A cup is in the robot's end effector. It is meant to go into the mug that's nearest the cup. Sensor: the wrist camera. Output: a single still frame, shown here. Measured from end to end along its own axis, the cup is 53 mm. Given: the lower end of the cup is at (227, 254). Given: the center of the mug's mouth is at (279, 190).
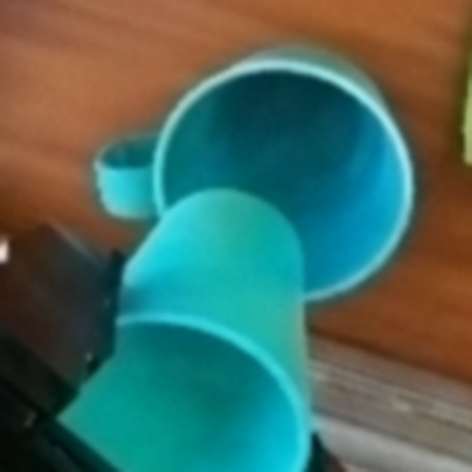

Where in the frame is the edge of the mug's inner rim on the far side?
(243, 289)
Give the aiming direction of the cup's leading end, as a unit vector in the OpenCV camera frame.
[0.19, -0.49, 0.85]
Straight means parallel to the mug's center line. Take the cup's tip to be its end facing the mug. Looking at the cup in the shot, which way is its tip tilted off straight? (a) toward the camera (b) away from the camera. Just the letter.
a
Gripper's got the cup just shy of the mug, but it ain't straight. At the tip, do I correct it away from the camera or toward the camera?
Away
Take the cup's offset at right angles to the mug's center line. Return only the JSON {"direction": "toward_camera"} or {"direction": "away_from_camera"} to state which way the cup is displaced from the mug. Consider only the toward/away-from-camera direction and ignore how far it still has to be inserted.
{"direction": "away_from_camera"}
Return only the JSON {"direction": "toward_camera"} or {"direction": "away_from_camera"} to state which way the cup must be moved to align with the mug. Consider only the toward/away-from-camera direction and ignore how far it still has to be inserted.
{"direction": "toward_camera"}
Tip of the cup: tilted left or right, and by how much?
Left by 2°
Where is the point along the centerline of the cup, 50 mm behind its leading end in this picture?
(175, 417)
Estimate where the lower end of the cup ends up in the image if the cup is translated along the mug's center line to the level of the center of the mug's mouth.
(249, 199)
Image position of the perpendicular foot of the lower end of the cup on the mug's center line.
(261, 245)
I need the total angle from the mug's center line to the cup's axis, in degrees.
3°
